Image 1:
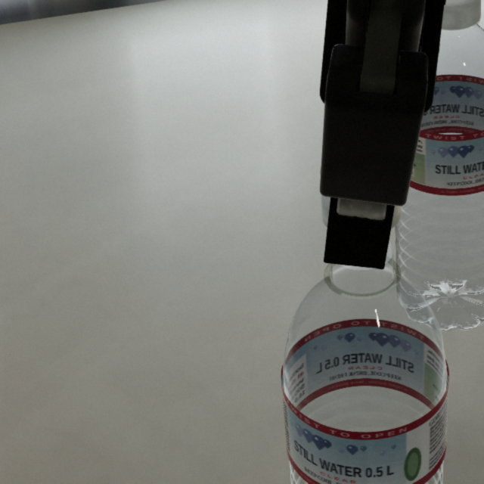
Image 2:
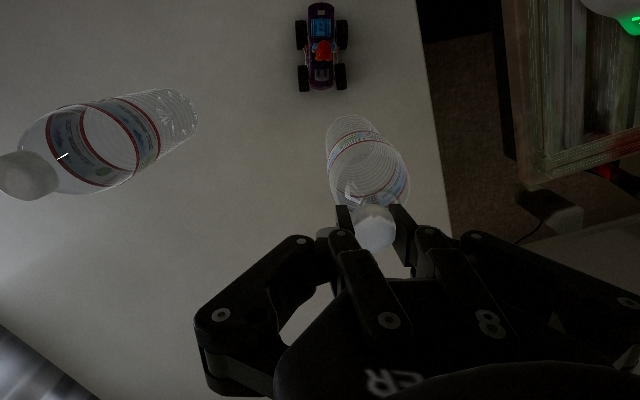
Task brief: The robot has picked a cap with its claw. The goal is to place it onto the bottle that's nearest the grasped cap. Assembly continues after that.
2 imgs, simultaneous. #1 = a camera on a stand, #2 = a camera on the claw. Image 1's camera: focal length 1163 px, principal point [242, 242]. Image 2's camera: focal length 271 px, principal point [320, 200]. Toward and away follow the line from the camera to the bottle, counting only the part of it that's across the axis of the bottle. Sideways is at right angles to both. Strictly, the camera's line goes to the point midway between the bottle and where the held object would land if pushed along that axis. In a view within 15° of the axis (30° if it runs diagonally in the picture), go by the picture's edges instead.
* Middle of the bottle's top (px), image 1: [361, 251]
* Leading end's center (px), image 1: [361, 215]
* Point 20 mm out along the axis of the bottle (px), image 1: [360, 204]
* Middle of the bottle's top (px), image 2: [383, 215]
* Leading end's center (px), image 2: [369, 224]
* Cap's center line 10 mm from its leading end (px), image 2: [372, 233]
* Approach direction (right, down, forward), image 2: [-0.01, -0.46, 0.89]
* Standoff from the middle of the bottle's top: 8 mm
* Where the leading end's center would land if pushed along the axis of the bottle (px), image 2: [366, 217]
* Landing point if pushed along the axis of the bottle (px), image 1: [361, 234]
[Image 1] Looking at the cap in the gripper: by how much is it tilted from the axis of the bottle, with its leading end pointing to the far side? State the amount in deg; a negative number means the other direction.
1
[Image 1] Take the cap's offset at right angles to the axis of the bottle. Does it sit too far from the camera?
Yes.
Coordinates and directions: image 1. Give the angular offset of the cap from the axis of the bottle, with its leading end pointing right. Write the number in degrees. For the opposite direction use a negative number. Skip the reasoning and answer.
1
